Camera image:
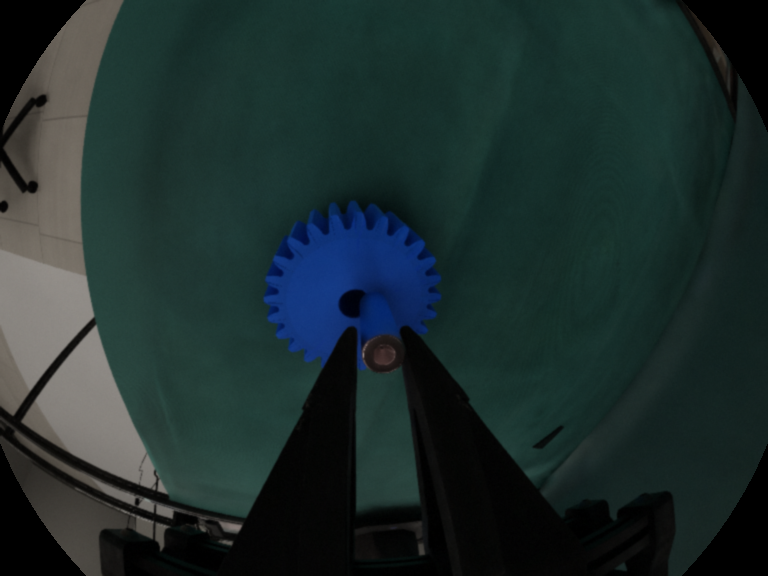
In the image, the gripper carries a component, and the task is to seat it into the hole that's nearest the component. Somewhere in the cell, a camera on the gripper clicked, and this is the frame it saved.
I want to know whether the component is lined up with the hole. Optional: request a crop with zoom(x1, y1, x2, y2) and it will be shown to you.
zoom(320, 270, 480, 430)
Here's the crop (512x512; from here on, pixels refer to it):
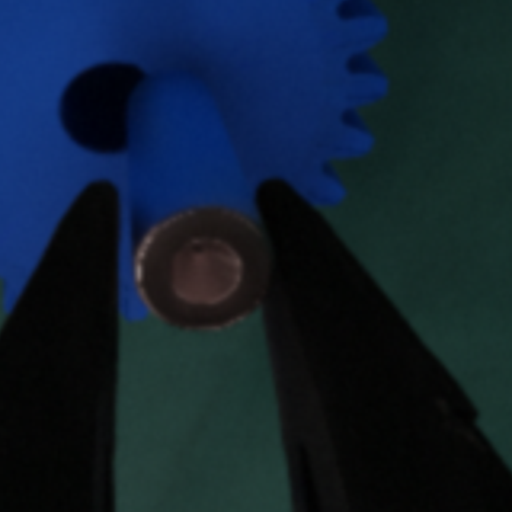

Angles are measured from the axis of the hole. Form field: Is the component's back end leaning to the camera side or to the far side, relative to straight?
The back end leans 15° to the camera side.

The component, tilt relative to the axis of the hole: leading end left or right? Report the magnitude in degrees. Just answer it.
2° right

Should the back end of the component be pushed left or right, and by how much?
Right, 2°

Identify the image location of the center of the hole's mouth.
(112,109)

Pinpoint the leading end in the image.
(170,111)

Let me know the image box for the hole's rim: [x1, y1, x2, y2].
[63, 65, 161, 150]

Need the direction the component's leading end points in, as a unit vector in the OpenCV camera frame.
[-0.09, -0.21, 0.97]

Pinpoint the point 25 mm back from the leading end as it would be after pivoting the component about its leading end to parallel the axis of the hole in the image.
(205,221)

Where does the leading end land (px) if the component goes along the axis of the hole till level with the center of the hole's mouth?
(166,99)
